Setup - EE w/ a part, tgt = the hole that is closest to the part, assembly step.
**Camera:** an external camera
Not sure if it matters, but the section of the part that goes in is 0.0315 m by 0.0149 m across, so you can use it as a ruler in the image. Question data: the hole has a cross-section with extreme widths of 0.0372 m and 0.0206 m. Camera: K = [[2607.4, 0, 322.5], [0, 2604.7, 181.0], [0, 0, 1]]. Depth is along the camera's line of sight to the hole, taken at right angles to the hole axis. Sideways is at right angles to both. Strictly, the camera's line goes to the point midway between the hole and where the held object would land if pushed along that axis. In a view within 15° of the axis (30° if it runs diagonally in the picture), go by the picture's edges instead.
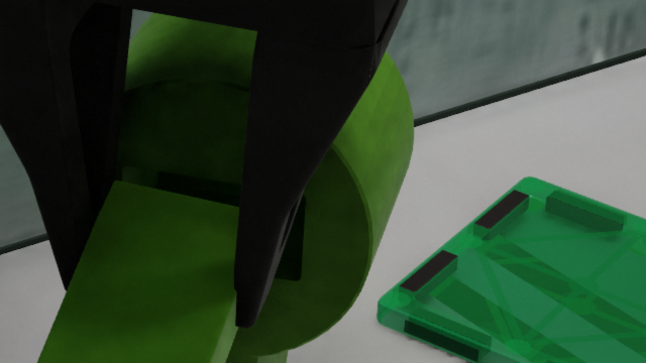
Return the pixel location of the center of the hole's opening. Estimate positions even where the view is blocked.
(212, 224)
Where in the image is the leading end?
(187, 224)
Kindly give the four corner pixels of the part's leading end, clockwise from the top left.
(112, 177), (266, 211), (260, 270), (109, 237)
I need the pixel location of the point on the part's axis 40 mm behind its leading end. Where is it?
(127, 352)
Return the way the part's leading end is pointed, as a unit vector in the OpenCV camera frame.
[0.23, -0.57, 0.79]
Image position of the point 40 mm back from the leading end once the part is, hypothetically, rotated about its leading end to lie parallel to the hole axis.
(129, 338)
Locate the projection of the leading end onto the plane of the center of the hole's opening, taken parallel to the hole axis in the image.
(198, 201)
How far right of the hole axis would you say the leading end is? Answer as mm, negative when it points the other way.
-4.4
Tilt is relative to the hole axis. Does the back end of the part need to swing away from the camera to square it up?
No
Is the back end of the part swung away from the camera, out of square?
Yes
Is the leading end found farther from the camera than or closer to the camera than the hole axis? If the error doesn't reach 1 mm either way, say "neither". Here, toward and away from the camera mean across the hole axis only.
closer
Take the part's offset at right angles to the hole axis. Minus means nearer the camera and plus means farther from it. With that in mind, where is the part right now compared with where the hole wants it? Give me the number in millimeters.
-3.4 mm
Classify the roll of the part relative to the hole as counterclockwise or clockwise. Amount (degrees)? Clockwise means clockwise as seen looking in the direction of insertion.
clockwise, 3°
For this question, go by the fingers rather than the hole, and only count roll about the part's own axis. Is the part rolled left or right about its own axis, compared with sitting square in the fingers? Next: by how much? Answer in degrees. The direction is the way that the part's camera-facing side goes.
right, 1°
